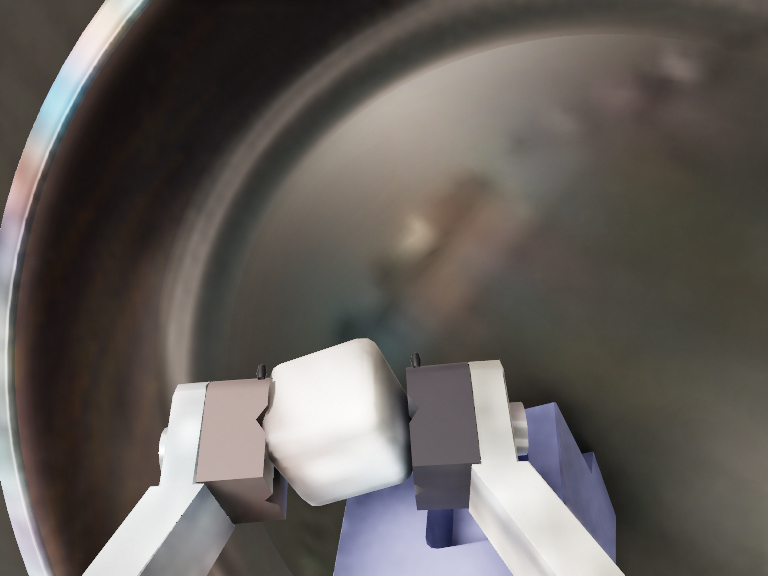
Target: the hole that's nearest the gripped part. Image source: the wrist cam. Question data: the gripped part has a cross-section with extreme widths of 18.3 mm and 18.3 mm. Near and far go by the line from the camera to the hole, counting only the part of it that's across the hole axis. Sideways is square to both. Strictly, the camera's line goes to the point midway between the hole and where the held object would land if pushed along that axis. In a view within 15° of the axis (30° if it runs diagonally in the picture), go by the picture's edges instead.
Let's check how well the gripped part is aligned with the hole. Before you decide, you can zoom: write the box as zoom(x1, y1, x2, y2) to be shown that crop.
zoom(230, 206, 600, 576)
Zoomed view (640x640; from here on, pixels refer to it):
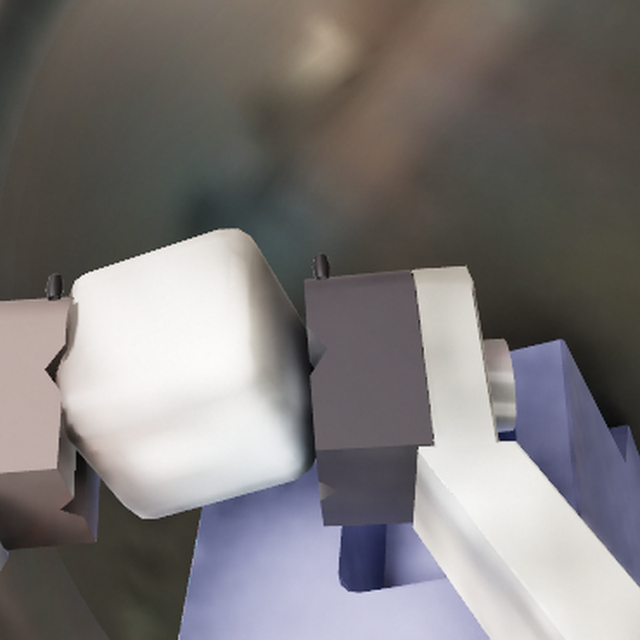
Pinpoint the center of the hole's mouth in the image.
(428, 497)
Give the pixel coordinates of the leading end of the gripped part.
(232, 431)
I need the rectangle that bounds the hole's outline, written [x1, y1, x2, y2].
[336, 403, 522, 597]
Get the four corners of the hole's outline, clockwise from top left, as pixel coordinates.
(348, 440), (514, 403), (522, 565), (336, 597)
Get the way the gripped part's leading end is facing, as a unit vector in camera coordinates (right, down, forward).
[0.39, 0.71, 0.58]
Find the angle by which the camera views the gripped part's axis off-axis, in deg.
44
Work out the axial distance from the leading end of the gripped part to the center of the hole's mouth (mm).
20
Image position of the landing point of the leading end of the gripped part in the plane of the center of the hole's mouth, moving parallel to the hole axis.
(322, 550)
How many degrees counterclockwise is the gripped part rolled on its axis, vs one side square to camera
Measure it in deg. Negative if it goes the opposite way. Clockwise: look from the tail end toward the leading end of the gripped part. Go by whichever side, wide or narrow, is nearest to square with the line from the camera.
-27
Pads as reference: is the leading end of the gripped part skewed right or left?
right
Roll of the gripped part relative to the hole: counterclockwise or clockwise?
counterclockwise
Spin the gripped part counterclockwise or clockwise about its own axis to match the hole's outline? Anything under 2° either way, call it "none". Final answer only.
clockwise
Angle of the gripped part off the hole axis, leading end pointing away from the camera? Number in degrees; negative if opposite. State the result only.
5
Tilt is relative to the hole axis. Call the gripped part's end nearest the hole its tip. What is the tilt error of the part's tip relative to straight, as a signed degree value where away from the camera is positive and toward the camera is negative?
+5°
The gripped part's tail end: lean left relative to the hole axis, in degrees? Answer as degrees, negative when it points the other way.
-2
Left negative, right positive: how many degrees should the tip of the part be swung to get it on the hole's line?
2°
